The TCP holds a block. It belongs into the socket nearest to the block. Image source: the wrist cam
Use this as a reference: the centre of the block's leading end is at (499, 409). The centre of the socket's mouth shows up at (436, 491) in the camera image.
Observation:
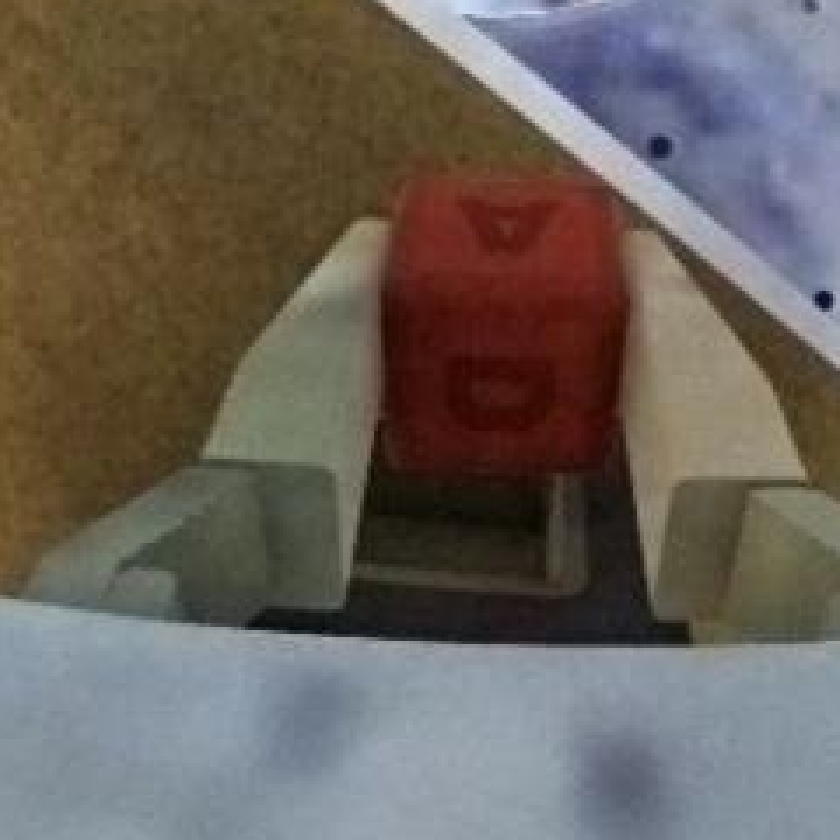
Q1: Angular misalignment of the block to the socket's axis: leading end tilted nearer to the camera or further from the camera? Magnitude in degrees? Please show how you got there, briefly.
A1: If it were straight, the block would be seen about 60° from end-on
It's seen about 50° from end-on
Its back end leans 60 - 50 = 10° nearer to the camera, so its leading end points further from the camera
=> 10° further

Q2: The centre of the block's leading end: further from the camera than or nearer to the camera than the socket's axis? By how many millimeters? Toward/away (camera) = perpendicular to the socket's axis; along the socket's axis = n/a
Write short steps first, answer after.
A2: Leading end at (499, 409), socket at (436, 491)
Gap along the axis ≈ 8.8 mm
Pushed straight in, it lands at (495, 455)
Its miss has a component of 41.2 px further from the camera
Scale that way ≈ 3.43 px/mm
Offset = 41.2 / 3.43 = 12.0 mm
=> 12.0 mm further

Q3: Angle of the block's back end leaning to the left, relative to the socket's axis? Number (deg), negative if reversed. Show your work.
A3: Leading end at (499, 409)
30 mm back along its center line: (506, 252)
If it were straight, that would be at (517, 238)
The difference has a component of 10.5 px to the left
At about 6.73 px/mm, that's 10.5 / 6.73 = 1.6 mm
Its back end leans asin(1.6 / 30) = 3° that way, so its leading end points to the right
=> +3

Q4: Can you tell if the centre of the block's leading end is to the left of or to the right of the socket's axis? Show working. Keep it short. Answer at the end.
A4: Leading end at (499, 409), socket at (436, 491)
Gap along the axis ≈ 8.8 mm
Pushed straight in, it lands at (495, 455)
Its miss has a component of 55.8 px to the right
Scale that way ≈ 6.2 px/mm
Offset = 55.8 / 6.2 = 9.0 mm
=> right
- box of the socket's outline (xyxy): [285, 413, 564, 582]
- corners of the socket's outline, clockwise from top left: (332, 413), (560, 436), (564, 582), (285, 553)
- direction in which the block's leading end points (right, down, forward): [-0.06, 0.86, 0.50]
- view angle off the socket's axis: 55°
